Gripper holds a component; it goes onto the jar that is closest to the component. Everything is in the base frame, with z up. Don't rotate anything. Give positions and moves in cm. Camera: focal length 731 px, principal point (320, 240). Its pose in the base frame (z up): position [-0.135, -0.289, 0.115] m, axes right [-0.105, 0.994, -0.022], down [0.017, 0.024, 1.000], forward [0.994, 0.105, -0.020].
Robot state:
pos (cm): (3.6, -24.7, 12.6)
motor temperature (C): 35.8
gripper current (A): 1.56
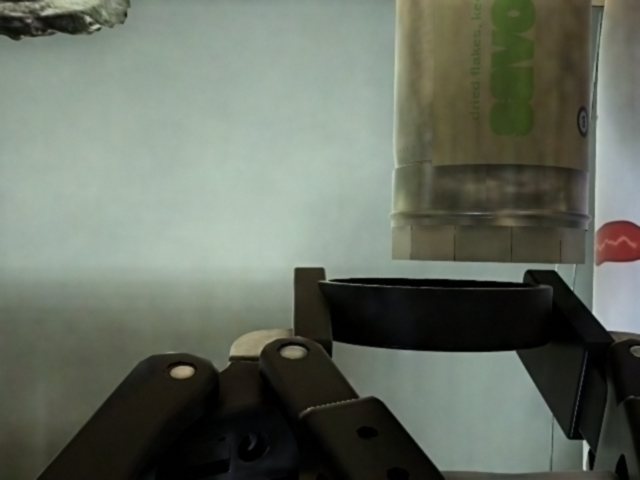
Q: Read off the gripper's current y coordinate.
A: -24.7 cm
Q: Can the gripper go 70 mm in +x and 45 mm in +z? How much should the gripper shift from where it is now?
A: (7.0, 0.0, 4.5)
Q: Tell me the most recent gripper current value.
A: 1.56 A
